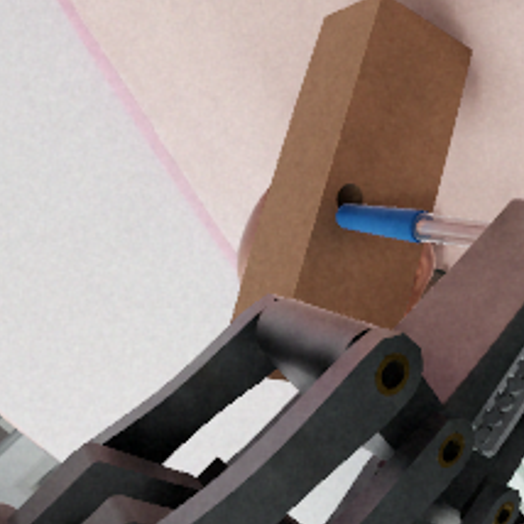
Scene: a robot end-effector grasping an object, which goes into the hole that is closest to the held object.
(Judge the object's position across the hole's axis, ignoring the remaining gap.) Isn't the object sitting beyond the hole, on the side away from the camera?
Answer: No
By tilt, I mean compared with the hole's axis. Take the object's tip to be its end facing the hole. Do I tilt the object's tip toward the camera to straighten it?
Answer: No.
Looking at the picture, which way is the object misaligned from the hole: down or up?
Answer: Down
